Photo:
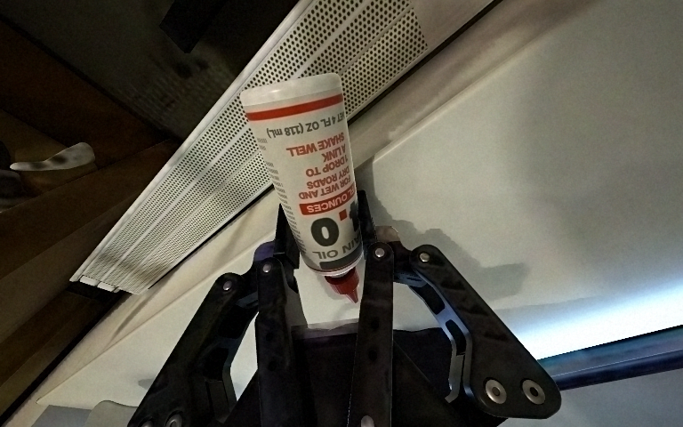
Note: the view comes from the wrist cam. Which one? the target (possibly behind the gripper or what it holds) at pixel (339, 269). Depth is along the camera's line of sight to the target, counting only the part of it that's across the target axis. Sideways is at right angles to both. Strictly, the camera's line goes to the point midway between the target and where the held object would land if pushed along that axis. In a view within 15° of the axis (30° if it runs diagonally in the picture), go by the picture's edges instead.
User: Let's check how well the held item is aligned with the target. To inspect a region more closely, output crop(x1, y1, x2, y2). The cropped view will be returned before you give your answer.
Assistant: crop(260, 190, 390, 320)
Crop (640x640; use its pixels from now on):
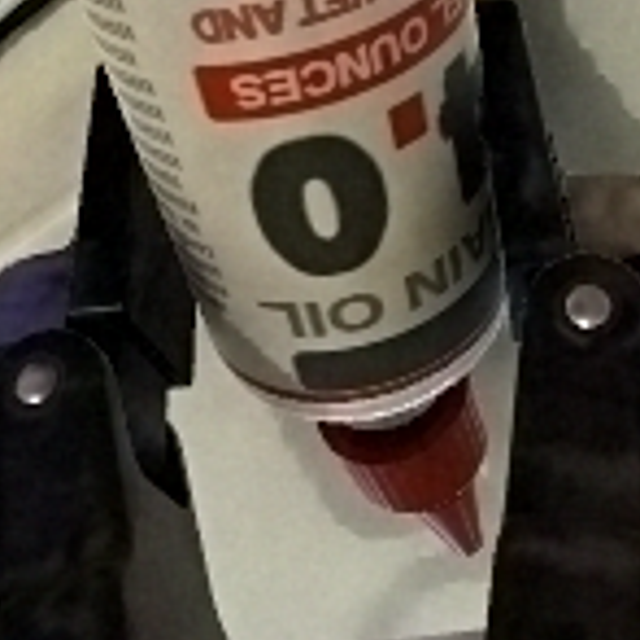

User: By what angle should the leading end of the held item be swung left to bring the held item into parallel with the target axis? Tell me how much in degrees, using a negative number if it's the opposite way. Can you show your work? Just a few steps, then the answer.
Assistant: Leading end at (382, 377)
50 mm back along its center line: (310, 99)
If it were straight, that would be at (249, 121)
The difference has a component of 64.1 px right
At about 8.38 px/mm, that's 64.1 / 8.38 = 7.6 mm
Its rear end leans asin(7.6 / 50) = 9° that way, so its leading end points left
Answer: -9

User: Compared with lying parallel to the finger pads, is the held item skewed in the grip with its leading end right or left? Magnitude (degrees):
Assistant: 0°
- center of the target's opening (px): (390, 391)
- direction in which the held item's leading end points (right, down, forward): [0.16, 0.81, 0.56]
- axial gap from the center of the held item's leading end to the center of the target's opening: 3.4 mm
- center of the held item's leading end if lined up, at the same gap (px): (383, 377)
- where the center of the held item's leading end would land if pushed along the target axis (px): (389, 391)
